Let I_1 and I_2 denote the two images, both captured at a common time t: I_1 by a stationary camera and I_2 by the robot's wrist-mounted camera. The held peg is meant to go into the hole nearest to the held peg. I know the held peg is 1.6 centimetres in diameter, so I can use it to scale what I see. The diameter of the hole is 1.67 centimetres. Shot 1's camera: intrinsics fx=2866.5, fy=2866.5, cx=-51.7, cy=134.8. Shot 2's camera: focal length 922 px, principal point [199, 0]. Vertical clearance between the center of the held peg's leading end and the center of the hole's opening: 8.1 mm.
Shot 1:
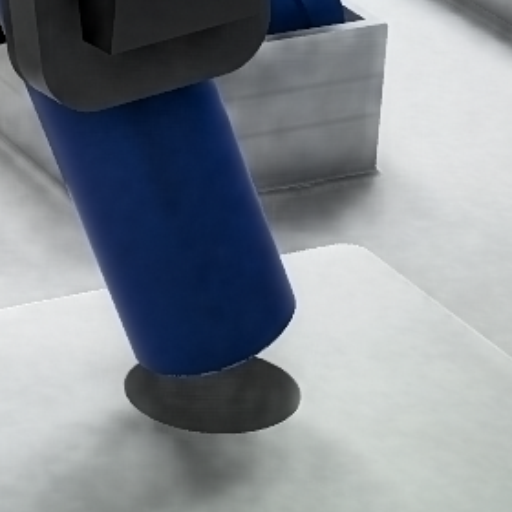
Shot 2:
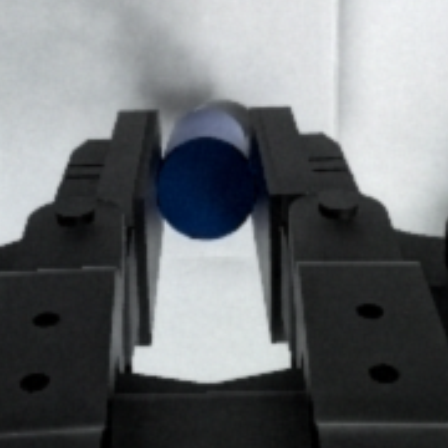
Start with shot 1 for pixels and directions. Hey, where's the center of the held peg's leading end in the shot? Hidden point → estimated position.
[215, 328]

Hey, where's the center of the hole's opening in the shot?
[212, 389]

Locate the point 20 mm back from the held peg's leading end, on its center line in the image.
[147, 151]

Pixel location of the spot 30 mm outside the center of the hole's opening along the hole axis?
[231, 102]

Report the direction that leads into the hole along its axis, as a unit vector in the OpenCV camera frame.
[-0.02, 0.92, 0.40]

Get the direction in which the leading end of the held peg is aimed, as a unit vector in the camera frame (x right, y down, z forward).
[0.35, 0.83, 0.43]

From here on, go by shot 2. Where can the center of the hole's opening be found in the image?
[223, 135]

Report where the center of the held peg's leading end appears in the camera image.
[207, 146]

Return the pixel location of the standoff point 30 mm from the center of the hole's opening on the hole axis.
[208, 212]

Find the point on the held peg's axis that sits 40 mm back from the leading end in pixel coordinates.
[206, 179]

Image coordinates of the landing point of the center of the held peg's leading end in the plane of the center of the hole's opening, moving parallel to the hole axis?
[211, 128]

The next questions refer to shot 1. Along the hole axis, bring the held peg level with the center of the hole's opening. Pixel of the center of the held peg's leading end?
[210, 404]

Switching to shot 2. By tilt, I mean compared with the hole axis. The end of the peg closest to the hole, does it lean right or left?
It leans left.

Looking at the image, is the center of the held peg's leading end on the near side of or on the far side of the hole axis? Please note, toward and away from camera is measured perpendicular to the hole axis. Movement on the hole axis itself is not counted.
near side

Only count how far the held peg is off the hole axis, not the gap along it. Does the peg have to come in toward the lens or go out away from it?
out

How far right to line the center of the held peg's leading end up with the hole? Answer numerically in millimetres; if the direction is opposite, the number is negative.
+2.8

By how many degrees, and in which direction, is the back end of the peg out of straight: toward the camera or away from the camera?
22°, toward the camera

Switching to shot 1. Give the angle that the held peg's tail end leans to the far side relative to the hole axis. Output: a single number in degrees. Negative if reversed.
-6
